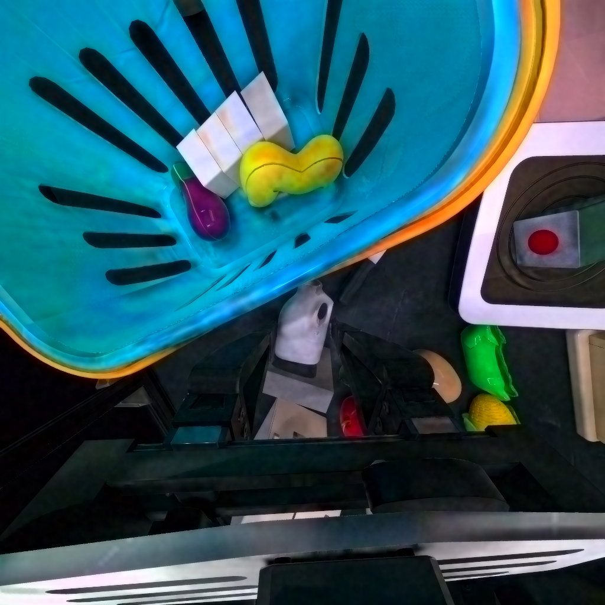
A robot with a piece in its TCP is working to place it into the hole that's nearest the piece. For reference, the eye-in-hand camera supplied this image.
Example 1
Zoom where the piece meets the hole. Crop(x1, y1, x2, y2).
crop(220, 270, 360, 410)
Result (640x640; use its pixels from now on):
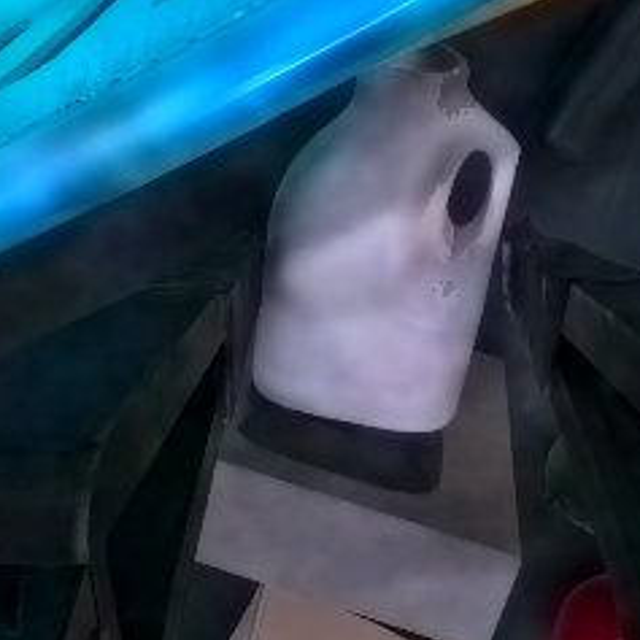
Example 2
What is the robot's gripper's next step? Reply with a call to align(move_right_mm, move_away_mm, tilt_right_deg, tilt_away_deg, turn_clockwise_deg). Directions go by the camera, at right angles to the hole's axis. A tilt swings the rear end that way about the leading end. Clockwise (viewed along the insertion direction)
align(0.4, 0.1, 5, 13, 0)
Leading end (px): [357, 373]
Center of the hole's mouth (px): [342, 426]
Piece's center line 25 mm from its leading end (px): [375, 275]
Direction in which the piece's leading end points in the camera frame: [-0.15, 0.88, 0.46]
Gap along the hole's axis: 12.6 mm
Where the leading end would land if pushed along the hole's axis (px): [340, 425]
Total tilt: 14 degrees
